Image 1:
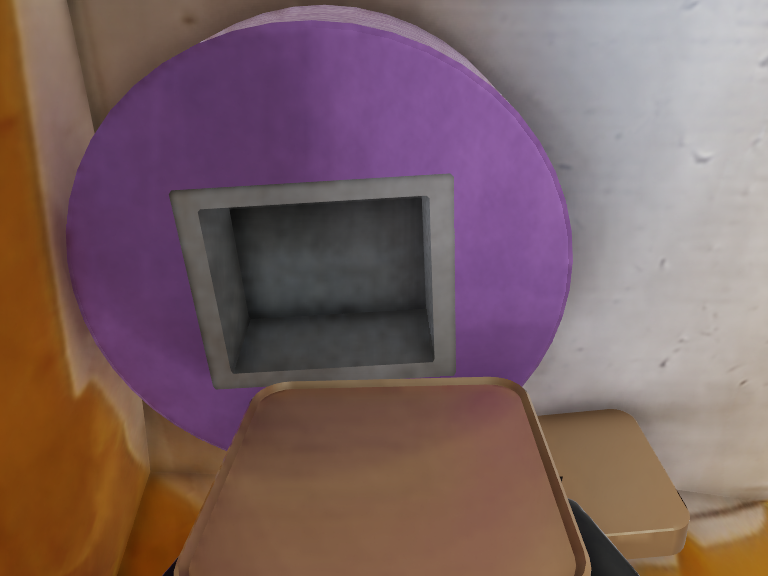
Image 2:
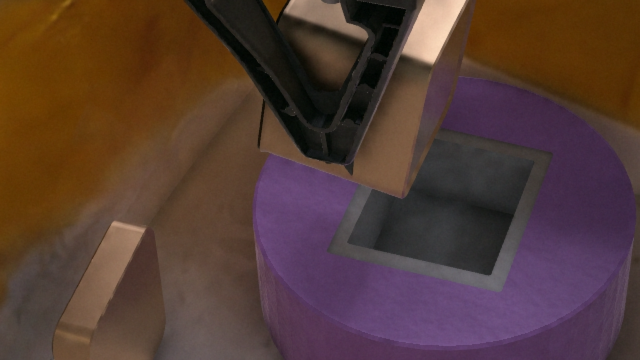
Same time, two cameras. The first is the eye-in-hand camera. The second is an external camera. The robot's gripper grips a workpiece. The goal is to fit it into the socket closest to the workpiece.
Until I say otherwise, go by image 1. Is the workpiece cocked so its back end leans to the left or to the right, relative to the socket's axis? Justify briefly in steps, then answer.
Leading end at (393, 472)
20 mm back along its center line: (391, 555)
If it were straight, that would be at (398, 569)
The difference has a component of 8.2 px to the left
At about 6.45 px/mm, that's 8.2 / 6.45 = 1.3 mm
Its back end leans asin(1.3 / 20) = 4° that way, so its leading end points to the right
=> left
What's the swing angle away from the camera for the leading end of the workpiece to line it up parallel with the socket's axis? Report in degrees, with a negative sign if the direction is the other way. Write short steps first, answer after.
If it were straight, the workpiece would be seen about 46° from end-on
It's seen about 38° from end-on
Its back end leans 46 - 38 = 8° nearer to the camera, so its leading end points further from the camera
=> -8
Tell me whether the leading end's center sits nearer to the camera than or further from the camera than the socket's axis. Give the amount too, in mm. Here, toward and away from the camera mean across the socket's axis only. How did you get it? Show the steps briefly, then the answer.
Image 1: leading end at (393, 472), socket at (323, 291)
Image 2: leading end at (356, 129), socket at (442, 200)
Let g be the gap along the axis, d the offset away from image 1's camera, and s the offset to the right in image 1
s ≈ 15.0 mm
In image 1 it looks 31.5 mm out along the axis: 0.5 g + 0.86 d - 0.1 s = 31.5
In image 2 it looks 18.6 mm out along the axis: 0.7 g + 0.27 d - 0.66 s = 18.6
Solving: g = 33.4 mm, d = 19.0 mm
=> 19.0 mm further
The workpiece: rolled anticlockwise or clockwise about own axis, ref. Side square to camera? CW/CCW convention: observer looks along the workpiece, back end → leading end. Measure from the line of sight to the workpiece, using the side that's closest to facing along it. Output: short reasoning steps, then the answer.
Across its leading end, its midline runs from (281, 474) to (508, 470)
Square to the camera, that would run from (280, 468) to (507, 476)
So it's rolled about 4° anticlockwise
=> anticlockwise
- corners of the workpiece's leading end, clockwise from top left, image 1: (268, 379), (511, 373), (505, 555), (291, 557)
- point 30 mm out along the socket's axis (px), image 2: (444, 123)
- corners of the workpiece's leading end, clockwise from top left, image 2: (314, 59), (450, 105), (402, 205), (258, 154)
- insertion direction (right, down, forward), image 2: [0.04, 0.71, 0.71]
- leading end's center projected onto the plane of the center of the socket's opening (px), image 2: (359, 216)
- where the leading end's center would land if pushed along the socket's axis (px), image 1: (388, 364)
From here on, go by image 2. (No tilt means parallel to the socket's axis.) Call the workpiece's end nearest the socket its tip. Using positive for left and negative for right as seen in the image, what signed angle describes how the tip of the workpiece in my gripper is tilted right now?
9°
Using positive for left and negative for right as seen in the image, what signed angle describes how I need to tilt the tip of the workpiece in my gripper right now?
-9°
